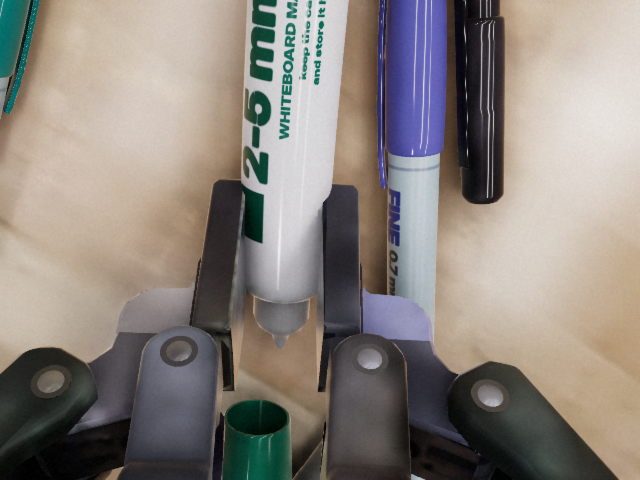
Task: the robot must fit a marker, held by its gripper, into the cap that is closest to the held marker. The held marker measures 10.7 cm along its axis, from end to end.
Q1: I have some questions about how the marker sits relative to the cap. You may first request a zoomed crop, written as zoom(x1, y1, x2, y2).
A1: zoom(90, 100, 470, 480)
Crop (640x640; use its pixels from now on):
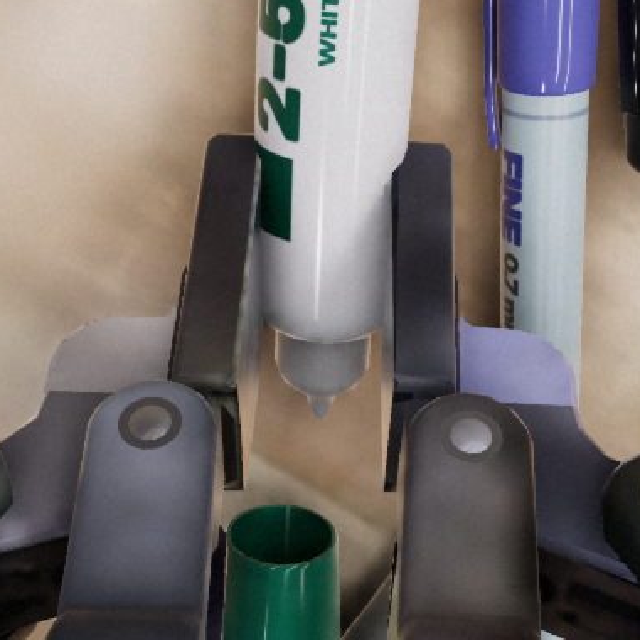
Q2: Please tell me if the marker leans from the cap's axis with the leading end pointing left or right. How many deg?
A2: 1° right
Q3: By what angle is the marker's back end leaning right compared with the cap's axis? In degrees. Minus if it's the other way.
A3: -1
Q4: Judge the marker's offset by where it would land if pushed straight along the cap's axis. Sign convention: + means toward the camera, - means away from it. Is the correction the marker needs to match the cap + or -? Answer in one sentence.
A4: The correction is -.
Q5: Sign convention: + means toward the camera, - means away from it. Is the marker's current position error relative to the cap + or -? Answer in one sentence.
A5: The error is +.
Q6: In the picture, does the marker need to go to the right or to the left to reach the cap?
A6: It needs to go to the left.
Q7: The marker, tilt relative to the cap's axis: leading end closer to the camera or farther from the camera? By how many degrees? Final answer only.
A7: 5° farther
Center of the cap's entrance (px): (281, 534)
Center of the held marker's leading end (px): (319, 416)
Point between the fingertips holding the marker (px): (329, 197)
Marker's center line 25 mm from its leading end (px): (330, 242)
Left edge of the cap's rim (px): (229, 531)
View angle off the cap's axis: 56°
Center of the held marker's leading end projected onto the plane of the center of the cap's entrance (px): (310, 548)
